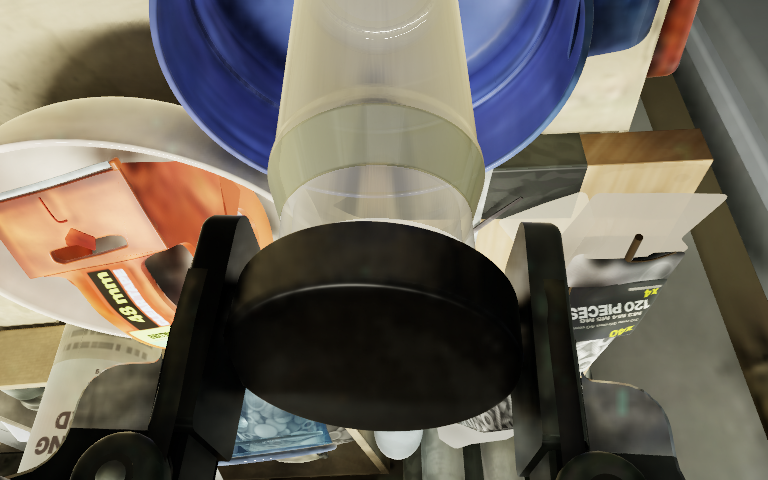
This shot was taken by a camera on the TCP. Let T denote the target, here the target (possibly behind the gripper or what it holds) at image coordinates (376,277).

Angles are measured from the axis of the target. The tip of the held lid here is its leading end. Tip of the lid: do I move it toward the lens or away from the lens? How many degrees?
Toward the lens, 7°
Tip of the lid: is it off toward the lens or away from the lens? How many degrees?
Away from the lens, 7°
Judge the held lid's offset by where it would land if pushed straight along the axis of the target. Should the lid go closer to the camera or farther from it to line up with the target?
Farther
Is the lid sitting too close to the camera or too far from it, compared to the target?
Too close
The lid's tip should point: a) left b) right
a
